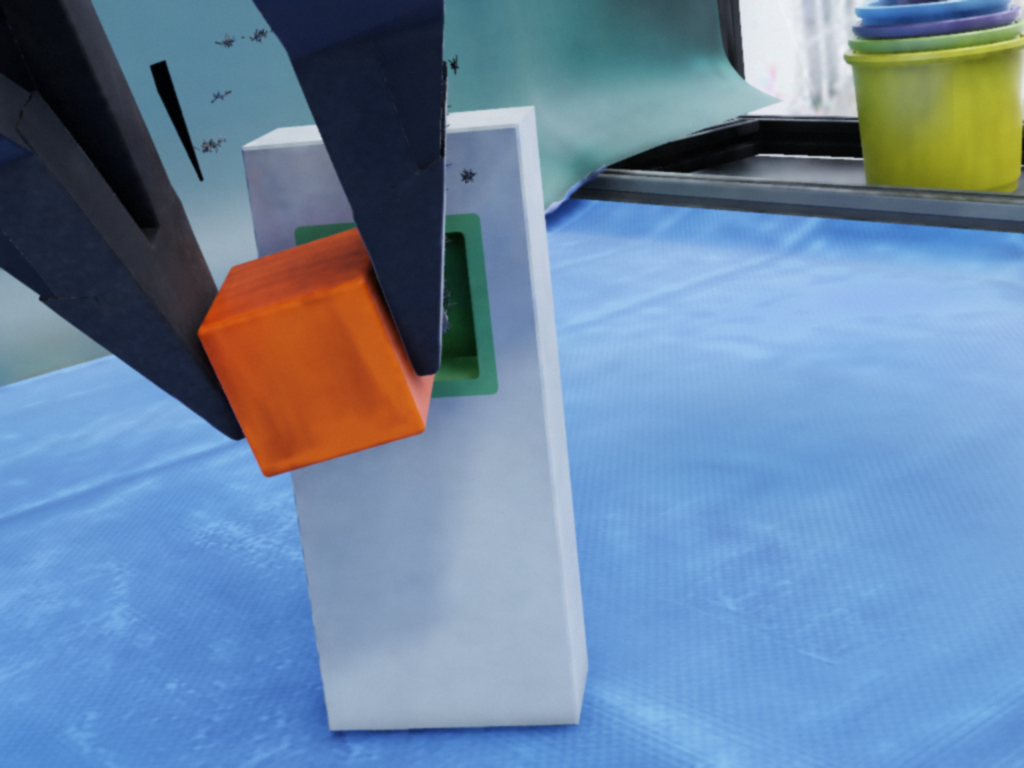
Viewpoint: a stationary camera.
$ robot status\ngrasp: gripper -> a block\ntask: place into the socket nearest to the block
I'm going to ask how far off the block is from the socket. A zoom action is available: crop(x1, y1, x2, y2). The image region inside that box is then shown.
crop(190, 70, 560, 440)
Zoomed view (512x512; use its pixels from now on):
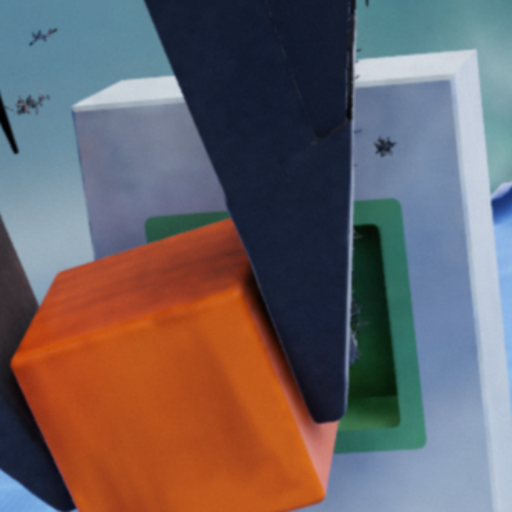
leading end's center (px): (201, 337)
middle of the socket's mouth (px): (286, 333)
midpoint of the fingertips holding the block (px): (189, 397)
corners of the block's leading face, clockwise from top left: (53, 271), (266, 204), (344, 402), (139, 463)
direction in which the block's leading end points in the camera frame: [0.03, -0.44, 0.90]
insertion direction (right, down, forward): [0.13, -0.29, 0.95]
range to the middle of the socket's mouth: 26.9 cm
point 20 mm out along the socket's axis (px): (252, 376)
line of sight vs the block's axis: 25°
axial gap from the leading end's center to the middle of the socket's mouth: 27.1 mm
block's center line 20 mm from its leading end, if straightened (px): (155, 386)
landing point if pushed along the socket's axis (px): (252, 282)
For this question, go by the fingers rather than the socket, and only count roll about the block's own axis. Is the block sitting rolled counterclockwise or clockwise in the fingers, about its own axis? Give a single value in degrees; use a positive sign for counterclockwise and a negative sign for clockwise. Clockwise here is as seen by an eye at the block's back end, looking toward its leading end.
1
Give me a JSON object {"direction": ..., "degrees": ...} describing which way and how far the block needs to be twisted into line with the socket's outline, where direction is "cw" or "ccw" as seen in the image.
{"direction": "cw", "degrees": 12}
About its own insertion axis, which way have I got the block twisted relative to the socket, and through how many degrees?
Counterclockwise, through 12 degrees.
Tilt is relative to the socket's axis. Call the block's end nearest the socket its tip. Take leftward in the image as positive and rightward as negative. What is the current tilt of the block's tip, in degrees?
5°
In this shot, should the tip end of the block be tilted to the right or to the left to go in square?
It should be tilted to the right.
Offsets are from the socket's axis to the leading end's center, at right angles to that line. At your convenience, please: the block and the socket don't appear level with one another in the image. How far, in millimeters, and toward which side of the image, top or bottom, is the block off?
Toward the top, 6.4 mm
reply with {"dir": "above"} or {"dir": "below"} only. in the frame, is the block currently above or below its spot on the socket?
{"dir": "above"}
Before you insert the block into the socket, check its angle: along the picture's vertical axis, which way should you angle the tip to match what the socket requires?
Down
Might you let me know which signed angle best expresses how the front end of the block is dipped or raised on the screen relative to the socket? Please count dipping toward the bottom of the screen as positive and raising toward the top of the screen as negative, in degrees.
-9°
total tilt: 10°
